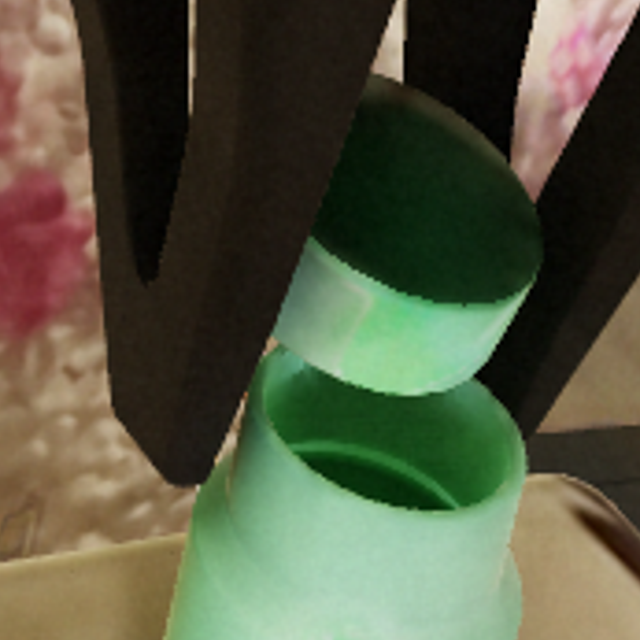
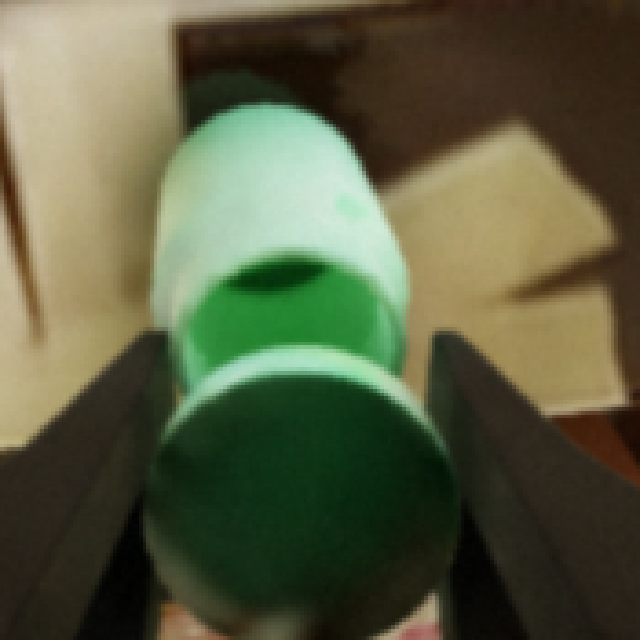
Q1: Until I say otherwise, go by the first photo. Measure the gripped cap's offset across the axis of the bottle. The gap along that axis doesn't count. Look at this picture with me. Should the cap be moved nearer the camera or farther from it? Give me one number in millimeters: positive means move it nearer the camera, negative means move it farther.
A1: +8 mm
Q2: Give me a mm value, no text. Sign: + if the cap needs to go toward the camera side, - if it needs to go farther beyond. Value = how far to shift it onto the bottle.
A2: 8
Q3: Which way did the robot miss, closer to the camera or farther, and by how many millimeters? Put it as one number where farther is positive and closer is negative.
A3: +8 mm
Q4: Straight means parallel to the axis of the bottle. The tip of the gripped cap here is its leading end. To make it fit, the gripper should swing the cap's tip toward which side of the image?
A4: Right
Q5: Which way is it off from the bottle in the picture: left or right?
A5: Left
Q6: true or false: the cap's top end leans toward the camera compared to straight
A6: true
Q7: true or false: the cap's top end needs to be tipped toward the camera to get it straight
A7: false
